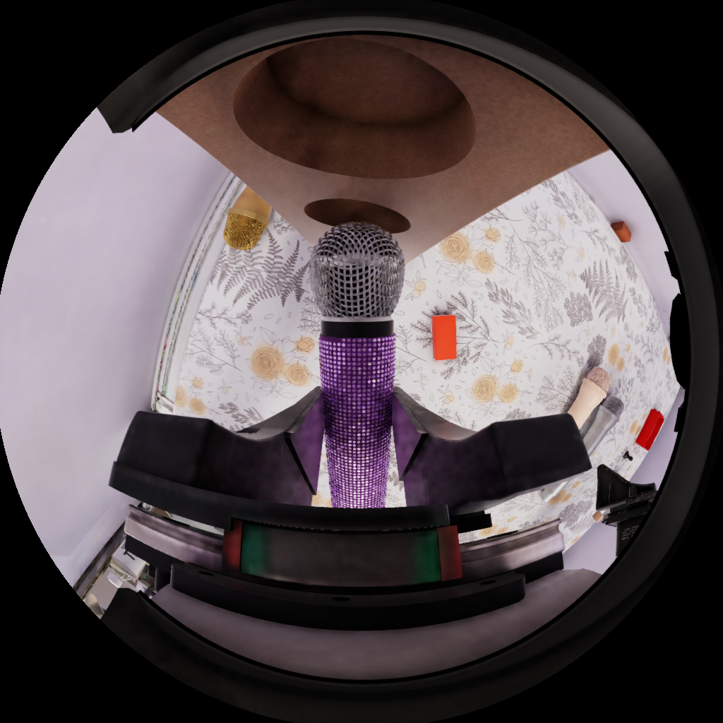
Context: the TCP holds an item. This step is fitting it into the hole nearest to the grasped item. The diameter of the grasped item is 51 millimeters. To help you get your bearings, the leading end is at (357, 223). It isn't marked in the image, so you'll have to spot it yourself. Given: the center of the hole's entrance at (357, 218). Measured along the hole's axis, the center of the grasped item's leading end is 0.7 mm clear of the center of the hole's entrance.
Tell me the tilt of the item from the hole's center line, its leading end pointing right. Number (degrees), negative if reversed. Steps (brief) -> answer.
Leading end at (357, 223)
50 mm back along its center line: (357, 314)
If it were straight, that would be at (342, 312)
The difference has a component of 14.8 px right
At about 1.85 px/mm, that's 14.8 / 1.85 = 8.0 mm
Its back end leans asin(8.0 / 50) = 9° that way, so its leading end points left
So: -9

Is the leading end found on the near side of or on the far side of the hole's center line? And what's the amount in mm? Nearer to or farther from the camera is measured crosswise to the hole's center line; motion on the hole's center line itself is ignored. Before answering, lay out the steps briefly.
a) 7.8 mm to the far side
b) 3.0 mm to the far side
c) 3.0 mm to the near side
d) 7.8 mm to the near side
Leading end at (357, 223), hole at (357, 218)
Gap along the axis ≈ 0.7 mm
Pushed straight in, it lands at (357, 222)
Its miss has a component of 4.0 px to the far side
Scale that way ≈ 0.51 px/mm
Offset = 4.0 / 0.51 = 7.8 mm
So: a
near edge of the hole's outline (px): (360, 200)
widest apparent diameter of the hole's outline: 108 px
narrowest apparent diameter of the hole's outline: 31 px
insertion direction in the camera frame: [0.16, -0.95, -0.26]
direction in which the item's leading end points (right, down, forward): [0.00, -0.97, -0.23]
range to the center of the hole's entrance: 13.6 cm
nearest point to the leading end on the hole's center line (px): (356, 219)
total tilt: 10 degrees
